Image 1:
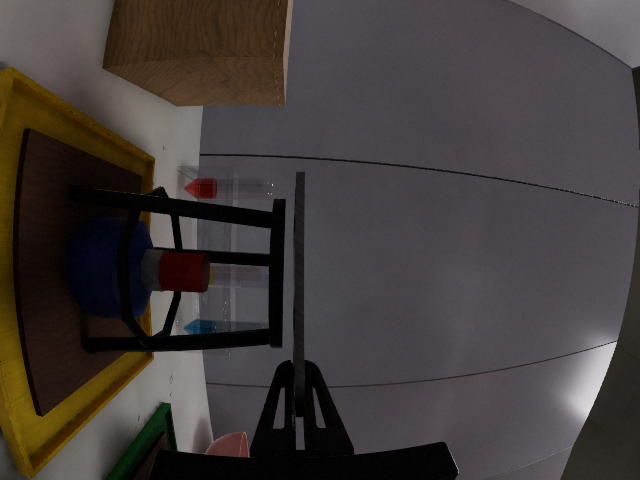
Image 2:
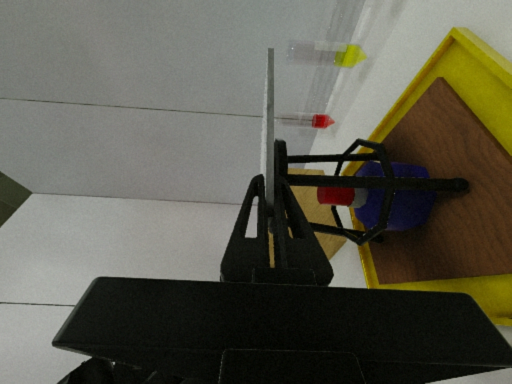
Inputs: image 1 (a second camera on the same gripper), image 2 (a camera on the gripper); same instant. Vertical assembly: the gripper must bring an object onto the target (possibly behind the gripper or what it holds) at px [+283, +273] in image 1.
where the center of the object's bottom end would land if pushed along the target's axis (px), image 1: (283, 296)
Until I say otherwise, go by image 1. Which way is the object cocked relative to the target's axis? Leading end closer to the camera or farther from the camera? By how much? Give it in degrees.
farther, 1°
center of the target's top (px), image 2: (271, 186)
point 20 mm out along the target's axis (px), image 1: (315, 273)
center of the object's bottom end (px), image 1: (293, 296)
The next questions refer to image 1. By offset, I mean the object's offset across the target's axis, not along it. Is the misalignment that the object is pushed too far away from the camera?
Yes
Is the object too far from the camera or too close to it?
Too far from the camera, by 18 mm.
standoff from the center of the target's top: 7 mm
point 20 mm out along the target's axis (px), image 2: (252, 185)
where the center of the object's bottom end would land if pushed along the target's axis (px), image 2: (274, 163)
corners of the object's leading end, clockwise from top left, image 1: (296, 171), (295, 417), (293, 370), (293, 228)
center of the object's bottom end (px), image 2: (266, 163)
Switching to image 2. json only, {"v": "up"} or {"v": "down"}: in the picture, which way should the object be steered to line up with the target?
{"v": "down"}
